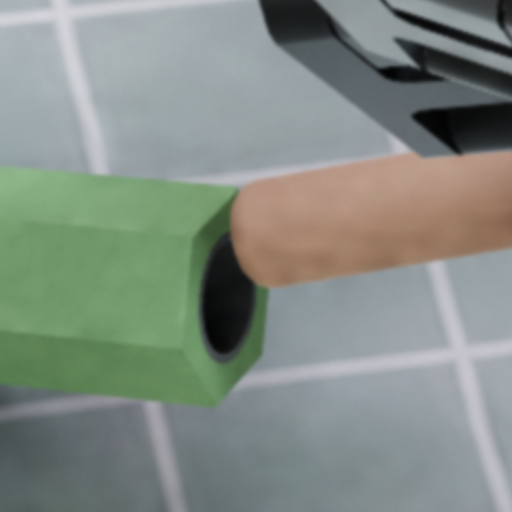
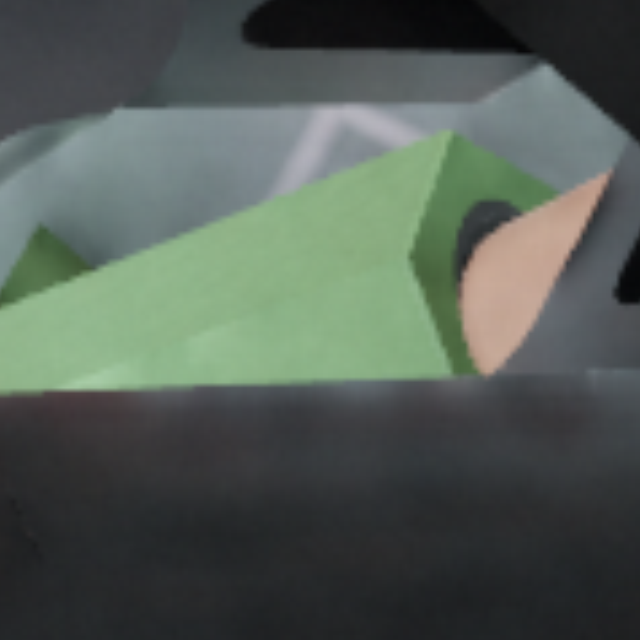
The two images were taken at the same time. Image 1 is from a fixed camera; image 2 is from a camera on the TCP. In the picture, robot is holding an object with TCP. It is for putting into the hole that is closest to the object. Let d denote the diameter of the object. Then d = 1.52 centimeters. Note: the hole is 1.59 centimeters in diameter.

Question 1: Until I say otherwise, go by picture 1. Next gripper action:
Tilt the object's rear end 13.6° down in the image, pivoting on its leading end. Move the object 8.5 mm down in the image and 5.5 mm away from the camera. Then slide it straight in.
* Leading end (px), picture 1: [247, 237]
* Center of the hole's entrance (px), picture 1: [228, 297]
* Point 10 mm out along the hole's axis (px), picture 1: [293, 303]
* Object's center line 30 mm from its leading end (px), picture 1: [445, 202]
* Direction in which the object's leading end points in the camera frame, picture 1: [-0.89, 0.15, 0.43]
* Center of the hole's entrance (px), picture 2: [522, 311]
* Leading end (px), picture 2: [518, 333]
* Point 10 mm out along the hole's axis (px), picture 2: [629, 272]
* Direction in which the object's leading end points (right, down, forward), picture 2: [-0.73, 0.38, 0.56]
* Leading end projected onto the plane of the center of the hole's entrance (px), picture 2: [467, 352]
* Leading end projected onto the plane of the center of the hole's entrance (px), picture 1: [216, 234]
